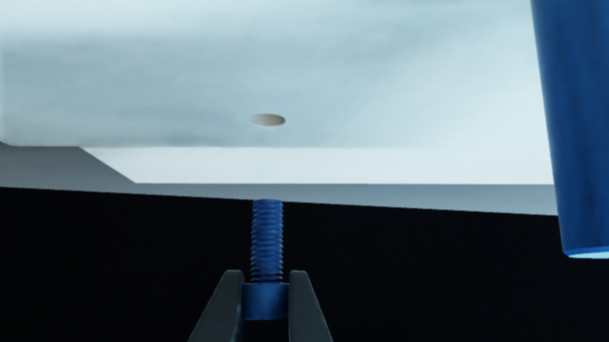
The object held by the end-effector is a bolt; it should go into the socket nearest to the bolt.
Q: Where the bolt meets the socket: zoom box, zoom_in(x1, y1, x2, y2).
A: zoom_in(80, 62, 360, 342)
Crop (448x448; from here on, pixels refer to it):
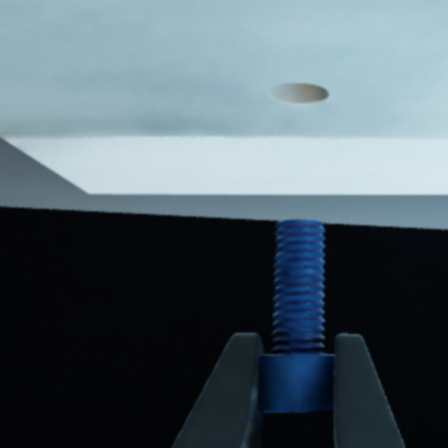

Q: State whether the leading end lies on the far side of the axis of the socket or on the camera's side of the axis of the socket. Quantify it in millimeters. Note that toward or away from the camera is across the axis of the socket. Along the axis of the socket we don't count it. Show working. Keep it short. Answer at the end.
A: Leading end at [300, 224], socket at [298, 94]
Gap along the axis ≈ 18.4 mm
Pushed straight in, it lands at [302, 113]
Its miss has a component of 18.4 px away from the camera
Scale that way ≈ 2.1 px/mm
Offset = 18.4 / 2.1 = 8.8 mm
Answer: Far side, 8.8 mm
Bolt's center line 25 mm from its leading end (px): [297, 390]
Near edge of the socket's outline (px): [298, 83]
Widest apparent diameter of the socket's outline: 60 px
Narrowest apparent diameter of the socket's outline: 20 px
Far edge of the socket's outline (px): [298, 104]
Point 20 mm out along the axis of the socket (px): [295, 224]
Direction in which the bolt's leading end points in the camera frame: [-0.01, -0.97, 0.25]
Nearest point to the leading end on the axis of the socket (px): [296, 213]
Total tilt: 1 degree
